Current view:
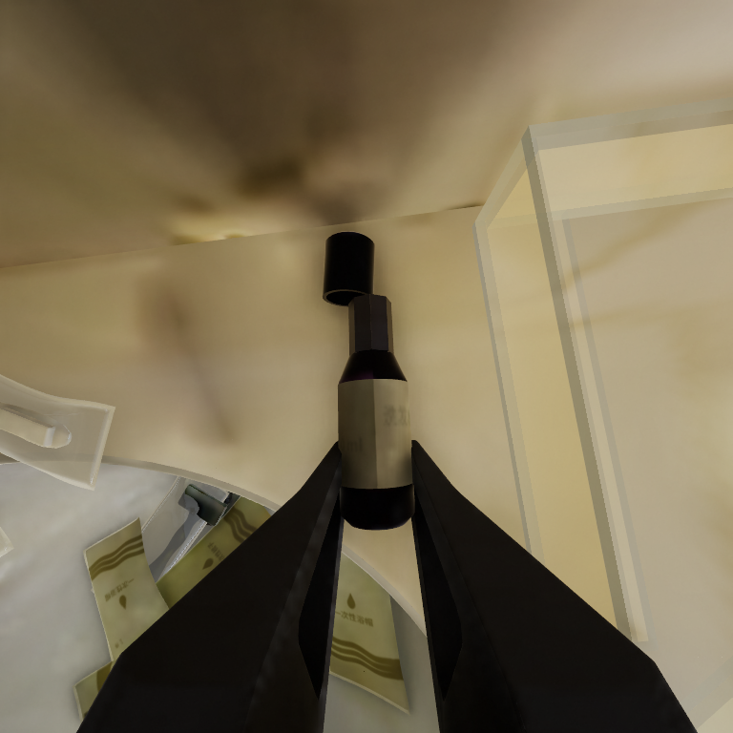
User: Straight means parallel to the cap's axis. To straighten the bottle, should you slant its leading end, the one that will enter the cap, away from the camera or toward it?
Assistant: toward

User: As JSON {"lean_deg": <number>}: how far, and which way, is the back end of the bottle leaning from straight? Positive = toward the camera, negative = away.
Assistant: {"lean_deg": 6}

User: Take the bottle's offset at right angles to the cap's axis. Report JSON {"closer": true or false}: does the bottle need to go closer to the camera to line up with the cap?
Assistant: {"closer": false}

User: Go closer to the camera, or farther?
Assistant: Farther.

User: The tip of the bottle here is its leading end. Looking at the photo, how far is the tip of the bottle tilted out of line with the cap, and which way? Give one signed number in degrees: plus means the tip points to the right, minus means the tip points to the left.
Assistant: -3°

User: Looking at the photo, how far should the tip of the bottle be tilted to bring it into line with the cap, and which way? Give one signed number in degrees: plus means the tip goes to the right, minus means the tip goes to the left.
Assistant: 3°

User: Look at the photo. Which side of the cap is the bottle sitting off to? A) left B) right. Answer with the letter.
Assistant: B
